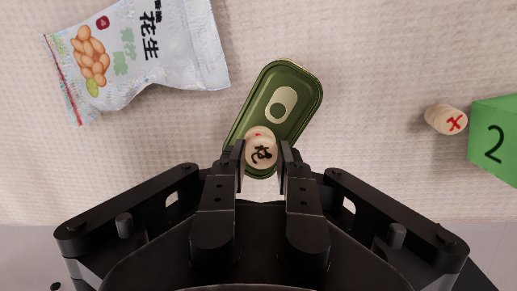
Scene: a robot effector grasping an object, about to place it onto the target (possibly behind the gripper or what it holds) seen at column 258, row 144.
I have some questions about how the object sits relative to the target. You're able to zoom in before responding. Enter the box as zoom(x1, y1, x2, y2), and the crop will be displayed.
zoom(220, 90, 320, 190)
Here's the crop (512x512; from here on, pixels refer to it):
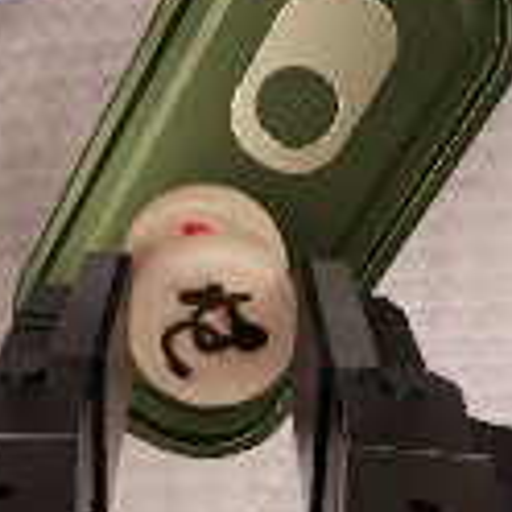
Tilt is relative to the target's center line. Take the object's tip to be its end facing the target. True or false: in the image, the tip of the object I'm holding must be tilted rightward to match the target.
True
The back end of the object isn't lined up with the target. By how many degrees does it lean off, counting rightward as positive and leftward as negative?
+6°
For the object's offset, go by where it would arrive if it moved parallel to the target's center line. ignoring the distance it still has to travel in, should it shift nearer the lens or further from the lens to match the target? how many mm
nearer the lens, 3 mm
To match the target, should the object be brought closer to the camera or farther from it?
Closer
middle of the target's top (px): [199, 278]
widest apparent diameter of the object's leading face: 162 px
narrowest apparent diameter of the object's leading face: 149 px
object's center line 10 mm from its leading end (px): [212, 333]
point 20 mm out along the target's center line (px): [180, 335]
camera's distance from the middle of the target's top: 16.6 cm
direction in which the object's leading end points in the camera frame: [0.02, -0.36, 0.93]
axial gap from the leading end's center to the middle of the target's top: 2 mm
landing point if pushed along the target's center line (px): [214, 300]
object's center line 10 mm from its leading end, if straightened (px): [204, 334]
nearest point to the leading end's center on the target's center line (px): [198, 284]
